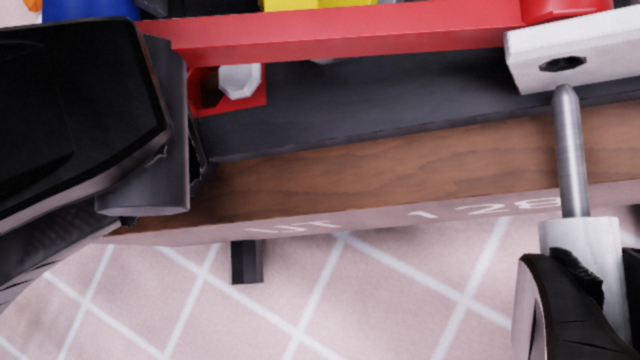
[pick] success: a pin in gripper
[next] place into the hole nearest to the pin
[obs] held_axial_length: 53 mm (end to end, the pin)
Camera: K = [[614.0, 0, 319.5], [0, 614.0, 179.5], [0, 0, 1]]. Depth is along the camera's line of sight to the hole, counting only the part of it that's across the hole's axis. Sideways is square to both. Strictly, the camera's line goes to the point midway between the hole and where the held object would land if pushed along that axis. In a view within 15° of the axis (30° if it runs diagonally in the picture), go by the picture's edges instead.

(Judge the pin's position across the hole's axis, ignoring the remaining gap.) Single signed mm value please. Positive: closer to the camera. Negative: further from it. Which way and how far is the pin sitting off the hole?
-9.9
